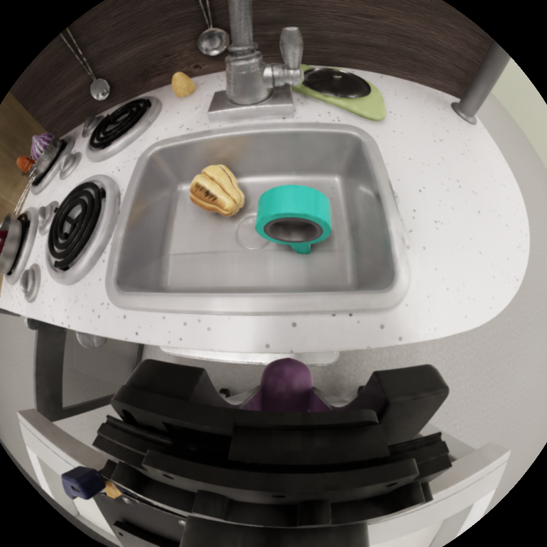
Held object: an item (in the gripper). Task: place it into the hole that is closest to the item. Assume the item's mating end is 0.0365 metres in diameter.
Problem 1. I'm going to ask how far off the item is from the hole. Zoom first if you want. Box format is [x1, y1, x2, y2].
[180, 150, 470, 440]
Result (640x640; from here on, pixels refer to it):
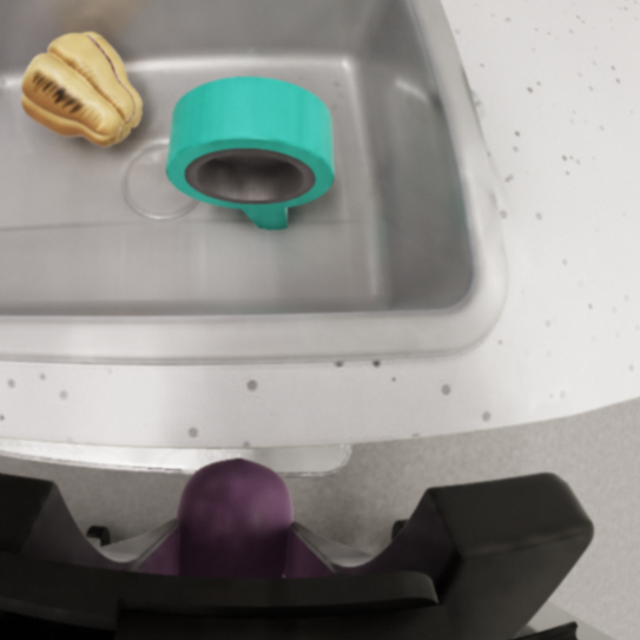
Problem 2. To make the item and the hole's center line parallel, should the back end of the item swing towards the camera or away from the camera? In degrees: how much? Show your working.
Leading end at (240, 457)
30 mm back along its center line: (232, 545)
If it were straight, that would be at (233, 545)
The difference has a component of 0.7 px towards the camera
At about 0.9 px/mm, that's 0.7 / 0.9 = 0.8 mm
Its back end leans asin(0.8 / 30) = 2° that way, so its leading end points away from the camera
Final answer: 2° away
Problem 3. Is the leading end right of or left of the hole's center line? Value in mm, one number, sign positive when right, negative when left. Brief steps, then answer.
Leading end at (240, 457), hole at (249, 179)
Gap along the axis ≈ 96.4 mm
Pushed straight in, it lands at (255, 177)
Its miss has a component of 5.0 px right
Scale that way ≈ 2.78 px/mm
Offset = 5.0 / 2.78 = 1.8 mm
Final answer: 1.8
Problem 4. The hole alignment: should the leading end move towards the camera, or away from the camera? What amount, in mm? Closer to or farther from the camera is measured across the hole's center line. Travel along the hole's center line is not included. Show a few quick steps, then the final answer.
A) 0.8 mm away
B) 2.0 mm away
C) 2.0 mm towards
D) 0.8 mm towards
Leading end at (240, 457), hole at (249, 179)
Gap along the axis ≈ 96.4 mm
Pushed straight in, it lands at (255, 177)
Its miss has a component of 2.4 px towards the camera
Scale that way ≈ 1.18 px/mm
Offset = 2.4 / 1.18 = 2.0 mm
Final answer: B
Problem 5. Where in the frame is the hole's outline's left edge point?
(195, 177)
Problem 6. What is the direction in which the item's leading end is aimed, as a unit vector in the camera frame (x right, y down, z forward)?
[0.08, -0.96, 0.27]
